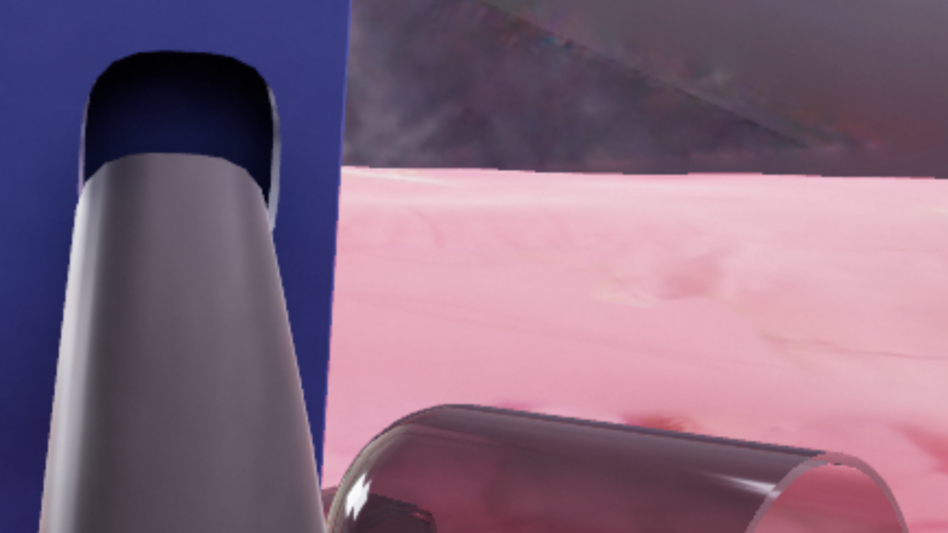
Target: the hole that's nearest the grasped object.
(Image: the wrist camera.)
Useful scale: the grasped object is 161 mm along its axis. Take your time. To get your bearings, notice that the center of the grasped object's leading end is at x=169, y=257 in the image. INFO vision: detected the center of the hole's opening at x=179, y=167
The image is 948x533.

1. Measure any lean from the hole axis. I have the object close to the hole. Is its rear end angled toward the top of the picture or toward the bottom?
Bottom
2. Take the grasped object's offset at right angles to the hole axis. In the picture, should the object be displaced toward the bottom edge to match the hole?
No
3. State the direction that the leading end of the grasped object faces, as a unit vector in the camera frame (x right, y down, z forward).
[-0.04, -0.30, 0.95]
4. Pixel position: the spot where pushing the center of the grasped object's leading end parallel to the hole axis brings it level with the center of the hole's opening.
x=169, y=237
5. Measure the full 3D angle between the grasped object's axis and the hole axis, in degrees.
13
